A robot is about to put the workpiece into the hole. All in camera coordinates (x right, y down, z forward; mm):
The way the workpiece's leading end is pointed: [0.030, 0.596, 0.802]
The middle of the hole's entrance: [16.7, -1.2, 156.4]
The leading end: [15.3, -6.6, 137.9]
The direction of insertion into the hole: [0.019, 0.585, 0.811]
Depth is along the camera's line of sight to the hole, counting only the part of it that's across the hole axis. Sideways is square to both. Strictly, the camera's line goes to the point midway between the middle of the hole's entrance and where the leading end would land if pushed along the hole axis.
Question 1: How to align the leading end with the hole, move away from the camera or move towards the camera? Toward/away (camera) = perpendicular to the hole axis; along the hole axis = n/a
away
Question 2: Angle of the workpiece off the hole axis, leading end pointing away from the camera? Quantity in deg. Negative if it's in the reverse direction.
-1
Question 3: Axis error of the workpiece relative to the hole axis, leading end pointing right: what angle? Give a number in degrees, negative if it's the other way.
+1
